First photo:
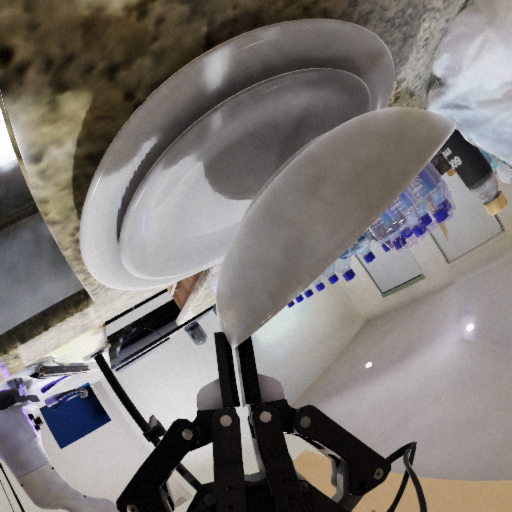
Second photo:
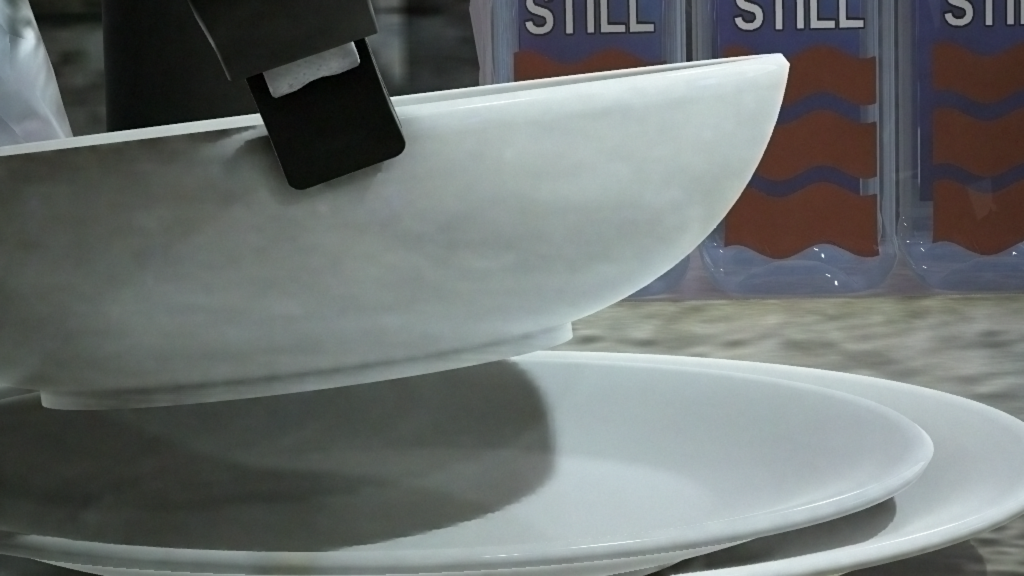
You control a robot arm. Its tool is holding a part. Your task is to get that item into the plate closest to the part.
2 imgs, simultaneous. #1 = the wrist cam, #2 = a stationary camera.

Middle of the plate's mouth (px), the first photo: (261, 196)
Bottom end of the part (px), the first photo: (296, 190)
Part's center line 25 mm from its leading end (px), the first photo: (321, 214)
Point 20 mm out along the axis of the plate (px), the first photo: (277, 217)
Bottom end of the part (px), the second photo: (308, 368)
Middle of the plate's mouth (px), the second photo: (391, 442)
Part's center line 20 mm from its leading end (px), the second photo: (295, 271)
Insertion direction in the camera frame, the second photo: [0.02, 0.99, 0.14]
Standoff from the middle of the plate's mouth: 13.0 mm
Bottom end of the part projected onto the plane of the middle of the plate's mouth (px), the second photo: (310, 431)
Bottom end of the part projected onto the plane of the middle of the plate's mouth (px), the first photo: (285, 177)

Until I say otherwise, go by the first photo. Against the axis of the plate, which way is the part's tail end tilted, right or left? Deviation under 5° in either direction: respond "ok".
Right

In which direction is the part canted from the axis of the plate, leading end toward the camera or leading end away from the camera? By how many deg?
Away, 1.1°

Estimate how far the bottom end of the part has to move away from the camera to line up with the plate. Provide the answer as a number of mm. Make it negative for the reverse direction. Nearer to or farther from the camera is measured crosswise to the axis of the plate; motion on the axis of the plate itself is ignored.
1.9

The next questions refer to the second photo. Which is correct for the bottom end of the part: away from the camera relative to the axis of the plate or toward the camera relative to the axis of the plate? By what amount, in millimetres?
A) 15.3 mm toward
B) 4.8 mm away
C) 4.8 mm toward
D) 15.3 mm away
D

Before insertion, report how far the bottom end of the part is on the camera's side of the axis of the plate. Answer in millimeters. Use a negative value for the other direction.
-15.3
